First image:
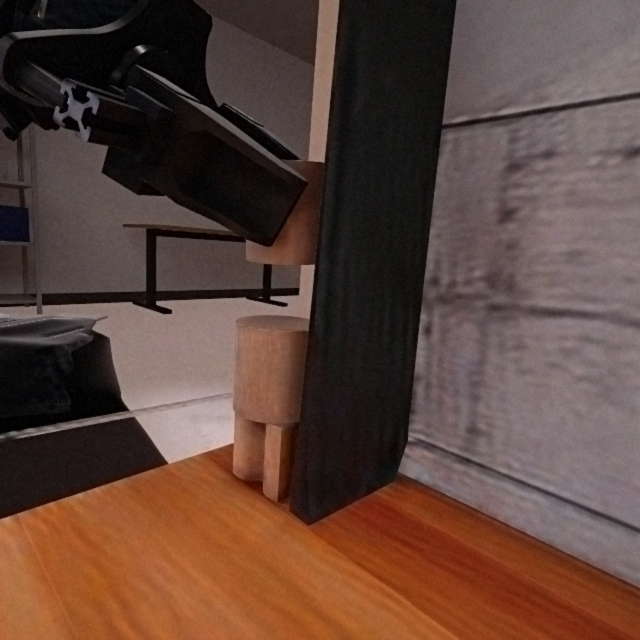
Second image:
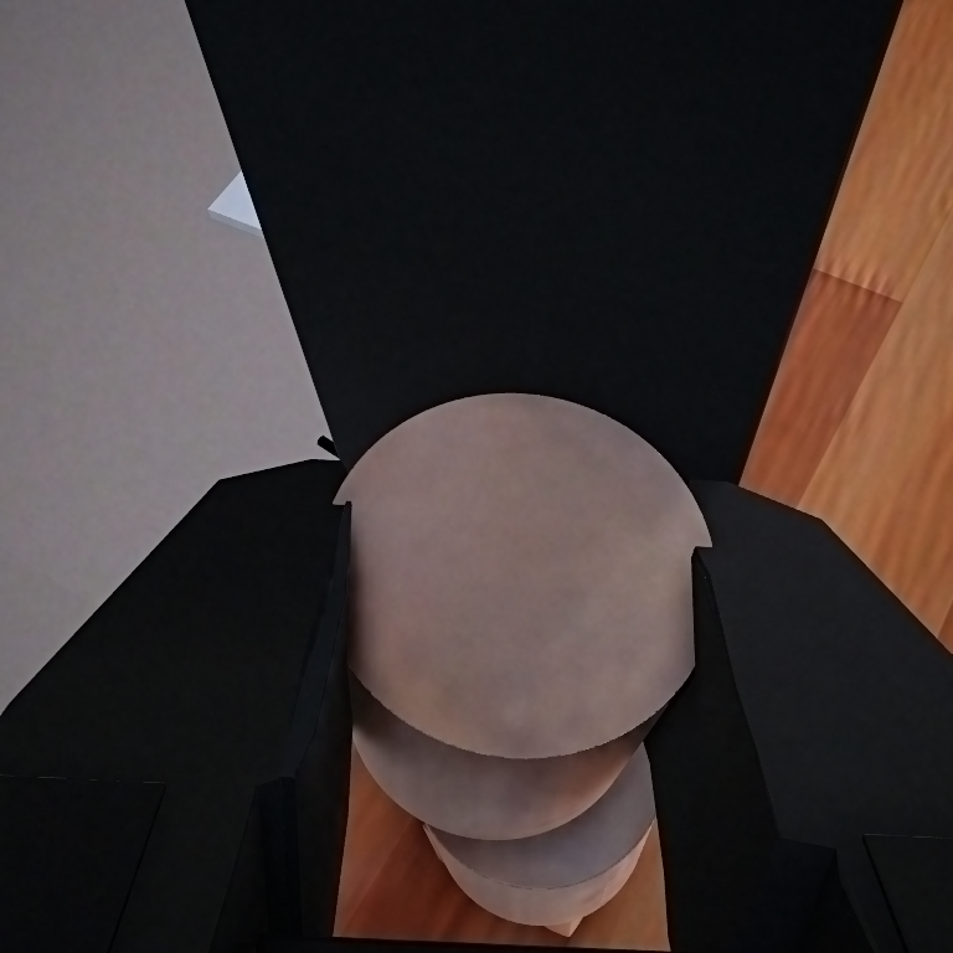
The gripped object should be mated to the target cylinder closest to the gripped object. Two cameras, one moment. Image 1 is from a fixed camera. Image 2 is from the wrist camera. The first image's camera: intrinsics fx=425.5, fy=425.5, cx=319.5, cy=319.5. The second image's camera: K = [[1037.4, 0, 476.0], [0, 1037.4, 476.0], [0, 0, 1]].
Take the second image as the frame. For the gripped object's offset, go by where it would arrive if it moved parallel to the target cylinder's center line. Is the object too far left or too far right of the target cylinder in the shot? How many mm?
Left, 4.0 mm
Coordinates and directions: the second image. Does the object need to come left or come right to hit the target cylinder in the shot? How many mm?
Right, 4.0 mm
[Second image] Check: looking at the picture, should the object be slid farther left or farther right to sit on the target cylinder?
Farther right
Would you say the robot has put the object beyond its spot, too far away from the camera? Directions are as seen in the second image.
Yes
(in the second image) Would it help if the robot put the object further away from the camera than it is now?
No
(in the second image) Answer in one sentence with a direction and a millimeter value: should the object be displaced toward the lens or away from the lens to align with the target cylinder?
It should be displaced 1.2 mm toward the lens.
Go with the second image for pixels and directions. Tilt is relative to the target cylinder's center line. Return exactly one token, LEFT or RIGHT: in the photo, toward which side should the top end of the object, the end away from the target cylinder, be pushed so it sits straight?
LEFT
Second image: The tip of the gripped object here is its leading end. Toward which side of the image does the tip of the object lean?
Left
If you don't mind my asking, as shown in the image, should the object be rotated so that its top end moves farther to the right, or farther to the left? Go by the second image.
Its top end should move 6° farther to the left.
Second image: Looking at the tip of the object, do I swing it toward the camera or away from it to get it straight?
Toward
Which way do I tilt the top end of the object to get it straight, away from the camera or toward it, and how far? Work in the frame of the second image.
Away from the camera, 2 degrees
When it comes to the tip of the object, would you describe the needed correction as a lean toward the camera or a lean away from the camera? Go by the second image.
Toward
